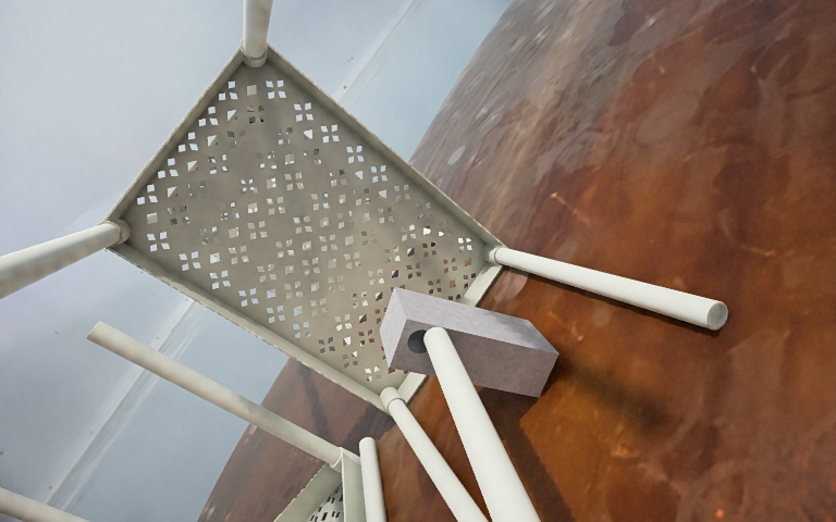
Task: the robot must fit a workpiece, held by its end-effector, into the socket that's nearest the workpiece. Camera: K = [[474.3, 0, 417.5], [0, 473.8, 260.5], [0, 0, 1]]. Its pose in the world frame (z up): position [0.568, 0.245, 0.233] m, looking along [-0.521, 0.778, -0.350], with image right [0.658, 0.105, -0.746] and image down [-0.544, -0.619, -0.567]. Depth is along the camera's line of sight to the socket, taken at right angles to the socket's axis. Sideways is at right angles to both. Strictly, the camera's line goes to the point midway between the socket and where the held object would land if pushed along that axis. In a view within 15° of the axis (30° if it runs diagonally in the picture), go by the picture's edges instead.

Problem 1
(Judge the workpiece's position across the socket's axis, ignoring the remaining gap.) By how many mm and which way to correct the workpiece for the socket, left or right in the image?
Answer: 9.7 mm left

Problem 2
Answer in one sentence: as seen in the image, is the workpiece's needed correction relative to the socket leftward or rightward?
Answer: Its needed correction is leftward.

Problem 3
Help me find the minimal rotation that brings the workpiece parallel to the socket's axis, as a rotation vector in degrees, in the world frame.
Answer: [1, 1, 0]

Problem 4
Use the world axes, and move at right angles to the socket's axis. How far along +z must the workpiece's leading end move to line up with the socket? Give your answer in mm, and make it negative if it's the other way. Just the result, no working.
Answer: 6.2

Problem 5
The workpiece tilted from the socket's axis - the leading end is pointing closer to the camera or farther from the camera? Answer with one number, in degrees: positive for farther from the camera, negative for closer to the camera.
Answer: 1.0

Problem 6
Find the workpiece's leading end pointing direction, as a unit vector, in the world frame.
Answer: [-0.43, 0.90, -0.02]

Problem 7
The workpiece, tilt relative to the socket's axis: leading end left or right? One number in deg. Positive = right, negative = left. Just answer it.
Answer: 0.7

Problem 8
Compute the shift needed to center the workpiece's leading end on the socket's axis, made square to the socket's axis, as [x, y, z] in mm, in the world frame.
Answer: [-6.9, -3.3, 6.2]
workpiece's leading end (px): [435, 338]
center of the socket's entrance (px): [420, 341]
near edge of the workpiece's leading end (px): [431, 327]
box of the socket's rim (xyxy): [407, 329, 433, 353]
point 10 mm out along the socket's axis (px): [423, 349]
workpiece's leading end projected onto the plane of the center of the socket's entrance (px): [435, 337]
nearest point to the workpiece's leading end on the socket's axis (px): [420, 341]
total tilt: 1.2 deg
